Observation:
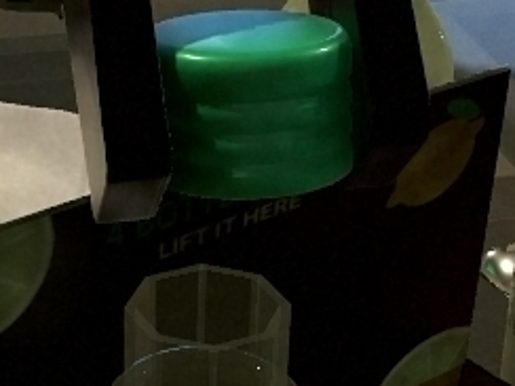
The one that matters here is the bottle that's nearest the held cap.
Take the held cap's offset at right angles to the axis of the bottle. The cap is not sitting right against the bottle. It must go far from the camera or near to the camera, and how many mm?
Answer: Near to the camera, by 3.8 mm.
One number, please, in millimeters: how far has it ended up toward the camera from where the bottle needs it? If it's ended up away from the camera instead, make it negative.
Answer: -3.8 mm
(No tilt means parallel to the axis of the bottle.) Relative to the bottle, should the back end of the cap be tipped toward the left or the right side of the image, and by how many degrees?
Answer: Toward the right side, 4 degrees
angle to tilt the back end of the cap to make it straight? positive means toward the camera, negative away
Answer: +11°
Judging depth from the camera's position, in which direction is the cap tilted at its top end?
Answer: Away from the camera's position
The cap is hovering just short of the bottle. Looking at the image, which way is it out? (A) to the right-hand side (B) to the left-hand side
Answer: A
